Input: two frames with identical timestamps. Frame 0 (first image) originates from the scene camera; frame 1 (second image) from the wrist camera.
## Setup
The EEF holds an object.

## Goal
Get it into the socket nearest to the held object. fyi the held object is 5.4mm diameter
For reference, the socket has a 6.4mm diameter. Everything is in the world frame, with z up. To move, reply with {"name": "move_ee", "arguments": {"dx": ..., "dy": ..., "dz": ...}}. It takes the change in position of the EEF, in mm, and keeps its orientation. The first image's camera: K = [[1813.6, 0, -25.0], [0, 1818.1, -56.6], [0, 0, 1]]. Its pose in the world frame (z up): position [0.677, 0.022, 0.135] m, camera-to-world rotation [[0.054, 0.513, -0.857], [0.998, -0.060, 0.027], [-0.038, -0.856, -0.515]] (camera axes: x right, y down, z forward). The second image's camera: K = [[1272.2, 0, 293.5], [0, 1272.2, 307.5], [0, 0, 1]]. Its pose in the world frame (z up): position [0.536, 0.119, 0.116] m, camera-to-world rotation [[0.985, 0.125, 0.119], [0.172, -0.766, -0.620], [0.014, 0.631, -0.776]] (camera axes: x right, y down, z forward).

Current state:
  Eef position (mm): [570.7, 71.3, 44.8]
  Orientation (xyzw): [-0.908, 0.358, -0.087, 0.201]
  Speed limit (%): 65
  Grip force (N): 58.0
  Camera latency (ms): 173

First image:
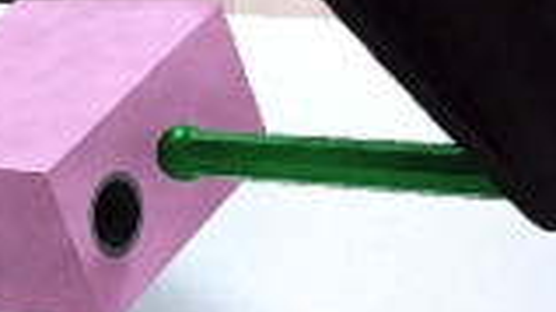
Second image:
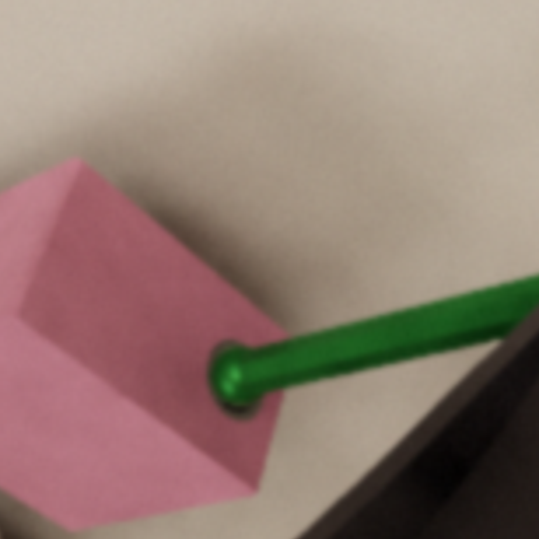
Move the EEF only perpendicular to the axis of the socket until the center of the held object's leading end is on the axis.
{"name": "move_ee", "arguments": {"dx": 4.4, "dy": -2.0, "dz": -4.0}}
